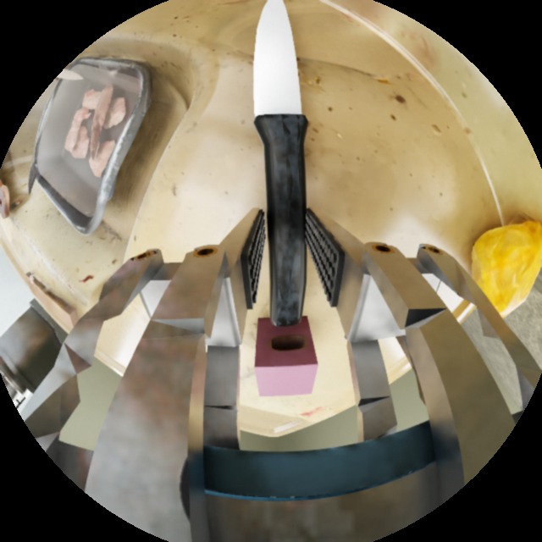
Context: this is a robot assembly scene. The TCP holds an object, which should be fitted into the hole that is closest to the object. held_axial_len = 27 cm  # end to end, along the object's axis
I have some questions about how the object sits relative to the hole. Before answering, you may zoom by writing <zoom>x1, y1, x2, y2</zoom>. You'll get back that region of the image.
<zoom>180, 180, 390, 390</zoom>
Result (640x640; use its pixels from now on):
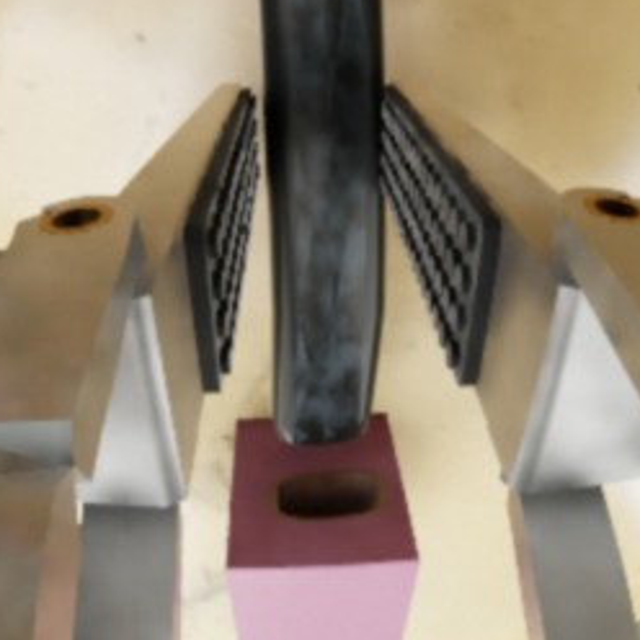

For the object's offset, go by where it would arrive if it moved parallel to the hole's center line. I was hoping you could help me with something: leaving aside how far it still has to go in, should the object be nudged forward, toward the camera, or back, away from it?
forward

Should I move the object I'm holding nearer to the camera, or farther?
I should move it nearer.

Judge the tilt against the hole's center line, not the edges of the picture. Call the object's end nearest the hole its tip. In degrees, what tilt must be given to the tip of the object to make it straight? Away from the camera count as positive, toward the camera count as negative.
-2°
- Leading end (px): (320, 435)
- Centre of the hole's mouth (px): (328, 494)
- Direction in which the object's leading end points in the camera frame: [0.04, 0.88, 0.47]
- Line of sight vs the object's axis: 47 degrees
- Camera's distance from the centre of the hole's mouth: 16.2 cm
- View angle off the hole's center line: 43 degrees
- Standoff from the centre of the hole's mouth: 10.3 mm
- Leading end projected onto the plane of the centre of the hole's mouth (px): (320, 463)
